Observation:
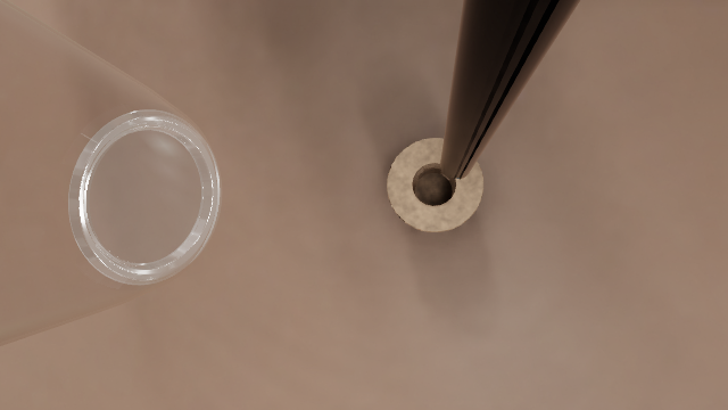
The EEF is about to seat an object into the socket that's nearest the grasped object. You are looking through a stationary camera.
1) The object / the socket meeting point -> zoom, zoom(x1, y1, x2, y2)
zoom(380, 90, 530, 240)
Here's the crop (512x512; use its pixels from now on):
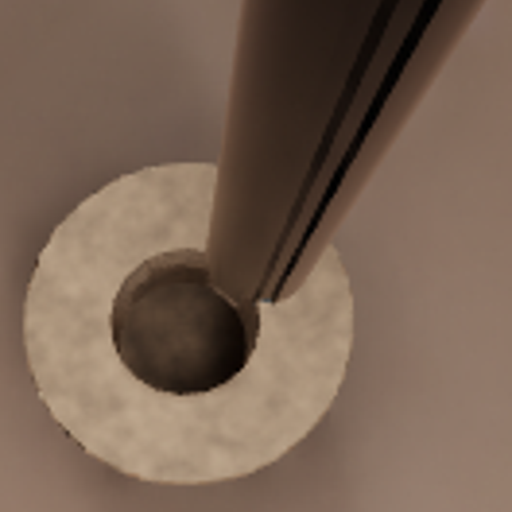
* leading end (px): x=259, y=254
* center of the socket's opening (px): x=184, y=321
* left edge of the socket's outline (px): x=109, y=323
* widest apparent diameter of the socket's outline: 149 px
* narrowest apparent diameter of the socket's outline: 144 px
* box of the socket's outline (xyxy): [111, 249, 259, 394]
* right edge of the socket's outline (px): x=260, y=319
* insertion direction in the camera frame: [0.19, 0.07, 0.98]
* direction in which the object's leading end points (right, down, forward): [0.19, 0.08, 0.98]
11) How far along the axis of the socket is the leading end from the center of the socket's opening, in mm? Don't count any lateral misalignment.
Can't tell exactly from nearly end-on: about 14 to 25 mm. A look from the side would settle it.
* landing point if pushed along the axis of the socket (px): x=236, y=310
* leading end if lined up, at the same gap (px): x=188, y=270
